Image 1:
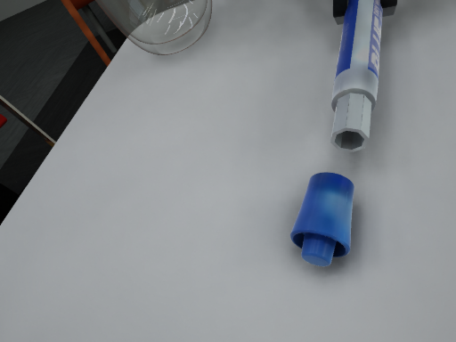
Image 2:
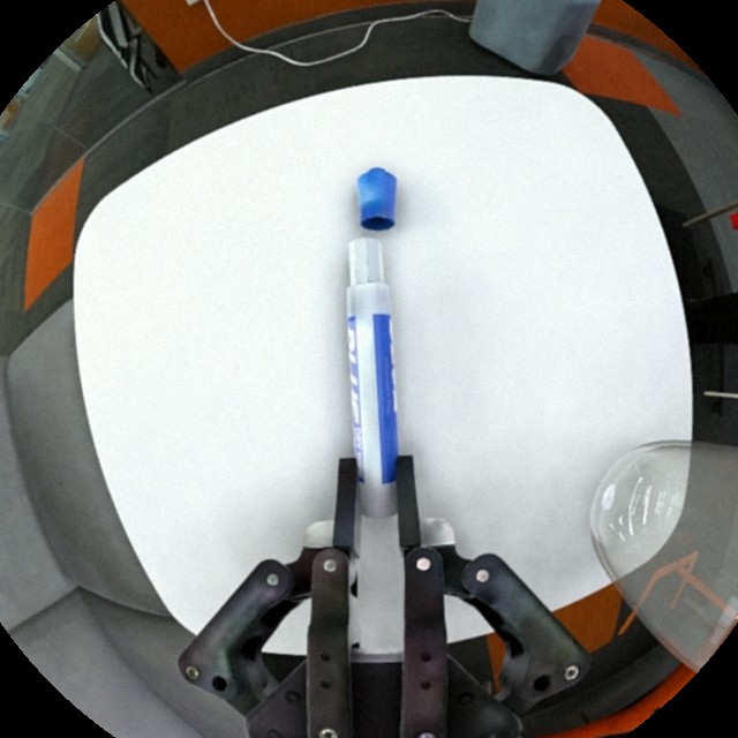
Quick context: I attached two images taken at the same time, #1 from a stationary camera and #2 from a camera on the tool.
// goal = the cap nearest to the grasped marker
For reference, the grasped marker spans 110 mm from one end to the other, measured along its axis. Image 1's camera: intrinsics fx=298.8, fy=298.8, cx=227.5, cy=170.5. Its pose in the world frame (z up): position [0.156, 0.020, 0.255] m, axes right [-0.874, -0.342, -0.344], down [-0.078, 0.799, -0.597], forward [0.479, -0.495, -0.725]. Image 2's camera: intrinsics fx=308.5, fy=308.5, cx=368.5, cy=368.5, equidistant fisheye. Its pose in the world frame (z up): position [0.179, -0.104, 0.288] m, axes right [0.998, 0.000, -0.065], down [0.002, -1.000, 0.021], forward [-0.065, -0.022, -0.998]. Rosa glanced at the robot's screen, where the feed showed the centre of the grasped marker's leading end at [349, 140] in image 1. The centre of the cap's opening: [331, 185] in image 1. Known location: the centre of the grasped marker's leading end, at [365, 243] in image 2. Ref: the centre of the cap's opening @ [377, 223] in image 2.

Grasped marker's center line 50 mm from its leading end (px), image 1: [358, 57]
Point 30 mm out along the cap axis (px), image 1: [343, 125]
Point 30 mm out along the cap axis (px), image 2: [378, 287]
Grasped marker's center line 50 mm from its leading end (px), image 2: [372, 366]
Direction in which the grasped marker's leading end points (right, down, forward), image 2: [-0.05, -1.00, -0.03]
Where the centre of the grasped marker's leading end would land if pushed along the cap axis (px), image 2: [365, 214]
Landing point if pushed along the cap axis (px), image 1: [343, 170]
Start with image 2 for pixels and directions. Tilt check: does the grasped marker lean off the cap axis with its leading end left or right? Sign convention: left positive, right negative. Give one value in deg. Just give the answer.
3
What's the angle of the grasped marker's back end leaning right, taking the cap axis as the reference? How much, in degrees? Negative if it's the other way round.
3
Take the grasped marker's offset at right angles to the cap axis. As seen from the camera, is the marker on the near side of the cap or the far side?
near
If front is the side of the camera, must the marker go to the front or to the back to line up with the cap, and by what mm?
To the back, 9.2 mm.
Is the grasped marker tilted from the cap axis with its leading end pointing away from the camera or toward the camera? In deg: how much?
0°
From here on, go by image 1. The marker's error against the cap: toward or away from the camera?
Toward
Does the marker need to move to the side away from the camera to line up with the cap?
Yes
